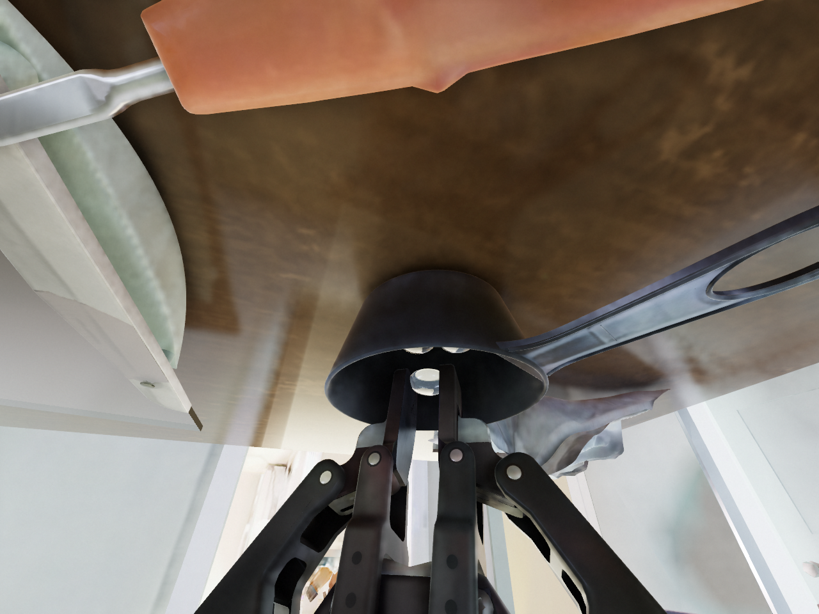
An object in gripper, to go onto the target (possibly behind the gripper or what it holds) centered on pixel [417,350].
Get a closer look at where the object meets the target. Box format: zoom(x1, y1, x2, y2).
zoom(370, 330, 470, 430)
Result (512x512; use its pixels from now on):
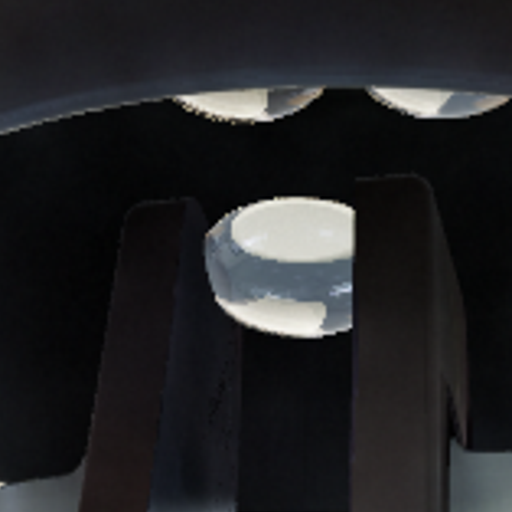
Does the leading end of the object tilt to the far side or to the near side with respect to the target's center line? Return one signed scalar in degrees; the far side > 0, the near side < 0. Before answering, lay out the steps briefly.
Leading end at [298, 232]
10 mm back along its center line: [299, 332]
If it were straight, that would be at [300, 332]
The difference has a component of 0.9 px to the near side
At about 4.11 px/mm, that's 0.9 / 4.11 = 0.2 mm
Its rear end leans asin(0.2 / 10) = 1° that way, so its leading end points to the far side
Answer: +1
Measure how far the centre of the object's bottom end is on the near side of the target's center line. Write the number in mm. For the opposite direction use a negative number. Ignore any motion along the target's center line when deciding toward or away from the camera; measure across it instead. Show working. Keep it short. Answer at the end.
Leading end at [298, 232], target at [243, 103]
Gap along the axis ≈ 12.8 mm
Pushed straight on, it lands at [296, 113]
Its miss has a component of 10.5 px to the far side
Scale that way ≈ 4.88 px/mm
Offset = 10.5 / 4.88 = 2.2 mm
Answer: -2.2
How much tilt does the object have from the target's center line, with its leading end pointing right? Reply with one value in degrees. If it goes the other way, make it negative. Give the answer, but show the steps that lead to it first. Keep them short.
Leading end at [298, 232]
10 mm back along its center line: [299, 332]
If it were straight, that would be at [300, 332]
The difference has a component of 1.8 px left
At about 10.82 px/mm, that's 1.8 / 10.82 = 0.2 mm
Its rear end leans asin(0.2 / 10) = 1° that way, so its leading end points right
Answer: +1
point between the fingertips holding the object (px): [299, 253]
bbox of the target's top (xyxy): [186, 74, 300, 130]
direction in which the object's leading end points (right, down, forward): [0.04, -0.79, 0.62]
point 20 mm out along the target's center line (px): [242, 294]
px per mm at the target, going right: 10.0
